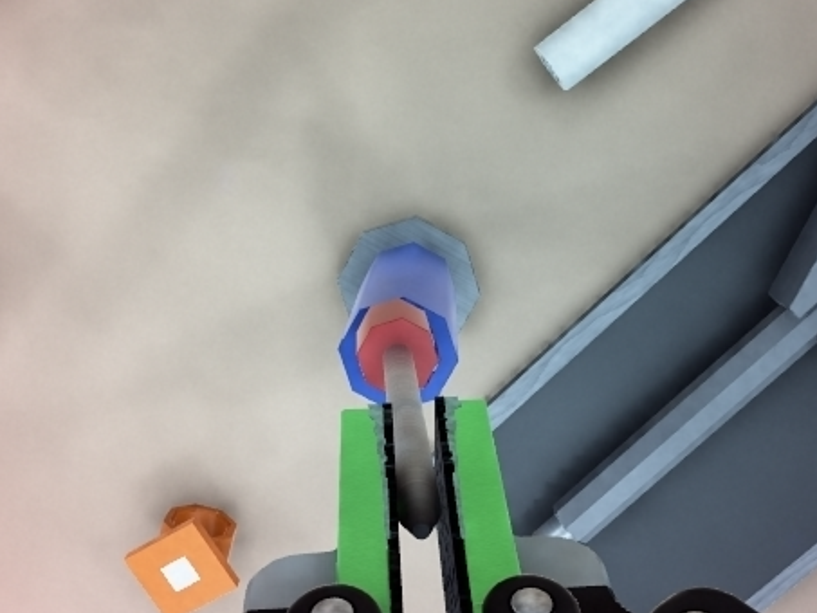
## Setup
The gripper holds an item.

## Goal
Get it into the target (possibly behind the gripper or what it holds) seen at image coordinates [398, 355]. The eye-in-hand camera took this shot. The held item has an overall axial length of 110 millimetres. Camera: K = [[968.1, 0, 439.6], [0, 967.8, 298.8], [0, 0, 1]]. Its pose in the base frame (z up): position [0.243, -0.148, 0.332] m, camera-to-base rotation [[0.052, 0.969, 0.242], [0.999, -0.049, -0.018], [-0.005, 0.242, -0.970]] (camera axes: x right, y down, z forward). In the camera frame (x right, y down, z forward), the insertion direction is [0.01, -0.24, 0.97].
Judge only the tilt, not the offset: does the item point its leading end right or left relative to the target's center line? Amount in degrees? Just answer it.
4.7° left

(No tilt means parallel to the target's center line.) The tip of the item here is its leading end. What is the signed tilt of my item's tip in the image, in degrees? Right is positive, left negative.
-4.7°

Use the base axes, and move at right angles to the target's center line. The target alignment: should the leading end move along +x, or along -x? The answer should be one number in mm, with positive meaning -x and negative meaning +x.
-8.6

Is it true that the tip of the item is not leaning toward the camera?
Yes

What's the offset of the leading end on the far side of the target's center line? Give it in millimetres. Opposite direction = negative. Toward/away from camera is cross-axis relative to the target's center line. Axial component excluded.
-8.4

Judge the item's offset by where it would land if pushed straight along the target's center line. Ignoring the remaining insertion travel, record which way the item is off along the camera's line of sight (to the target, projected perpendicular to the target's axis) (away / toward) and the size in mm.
Toward, 8.4 mm

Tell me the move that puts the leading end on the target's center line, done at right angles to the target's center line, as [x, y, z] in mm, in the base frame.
[8.6, -0.1, 0.0]

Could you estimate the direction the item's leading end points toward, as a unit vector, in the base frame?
[0.01, -0.09, -1.00]

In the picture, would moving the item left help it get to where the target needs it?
No

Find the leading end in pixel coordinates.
(394, 334)

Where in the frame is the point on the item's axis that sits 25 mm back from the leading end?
(398, 362)

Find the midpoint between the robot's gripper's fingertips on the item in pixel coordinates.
(414, 467)

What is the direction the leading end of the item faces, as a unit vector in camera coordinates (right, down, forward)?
[-0.08, -0.22, 0.97]

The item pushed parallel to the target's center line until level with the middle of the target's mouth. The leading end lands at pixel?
(396, 324)

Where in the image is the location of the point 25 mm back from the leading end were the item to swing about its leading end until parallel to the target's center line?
(389, 364)
